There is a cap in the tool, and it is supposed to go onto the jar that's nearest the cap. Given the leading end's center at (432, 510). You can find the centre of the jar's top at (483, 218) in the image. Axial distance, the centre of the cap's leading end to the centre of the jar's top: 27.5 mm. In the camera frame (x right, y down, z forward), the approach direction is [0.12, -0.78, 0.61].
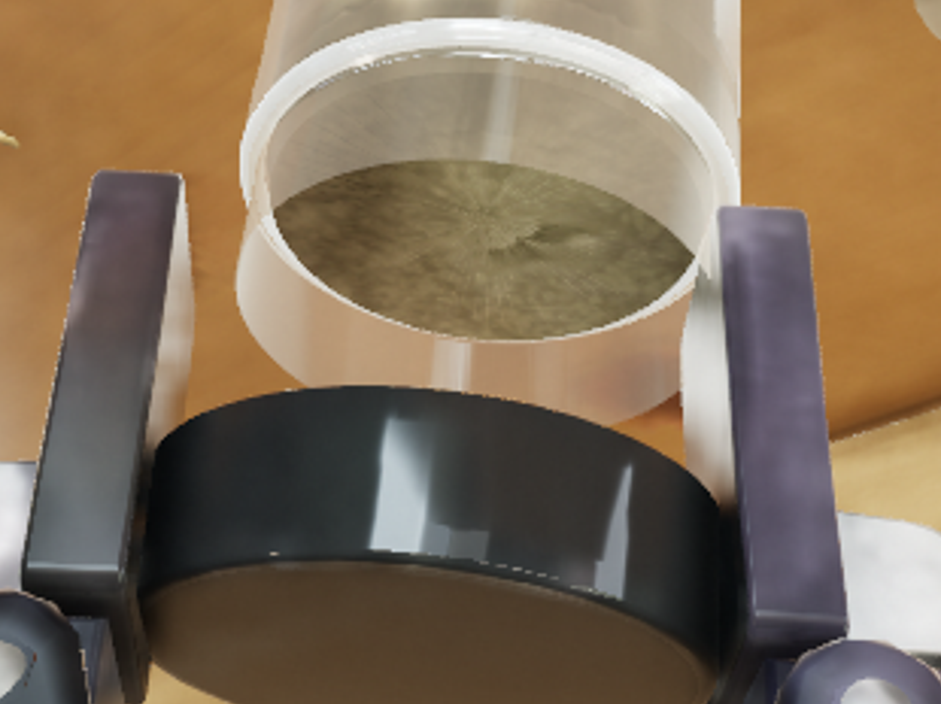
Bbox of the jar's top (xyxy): [269, 72, 702, 340]
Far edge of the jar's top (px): (469, 339)
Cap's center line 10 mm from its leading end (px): (420, 634)
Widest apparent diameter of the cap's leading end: 578 px
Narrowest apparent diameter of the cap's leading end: 219 px
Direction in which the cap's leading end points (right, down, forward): [0.11, -0.85, 0.51]
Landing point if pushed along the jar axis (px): (464, 230)
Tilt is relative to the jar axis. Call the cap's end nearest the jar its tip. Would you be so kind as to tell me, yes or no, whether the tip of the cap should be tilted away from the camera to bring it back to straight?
Yes
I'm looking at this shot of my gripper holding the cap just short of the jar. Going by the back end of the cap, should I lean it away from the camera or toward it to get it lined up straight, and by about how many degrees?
Toward the camera, 7°
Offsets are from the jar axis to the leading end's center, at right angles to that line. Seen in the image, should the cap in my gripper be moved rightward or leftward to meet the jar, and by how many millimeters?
Rightward, 1.5 mm
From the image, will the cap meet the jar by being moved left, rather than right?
No
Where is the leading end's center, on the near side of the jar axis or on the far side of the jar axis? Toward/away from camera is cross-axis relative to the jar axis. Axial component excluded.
Far side
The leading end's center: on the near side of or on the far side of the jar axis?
Far side
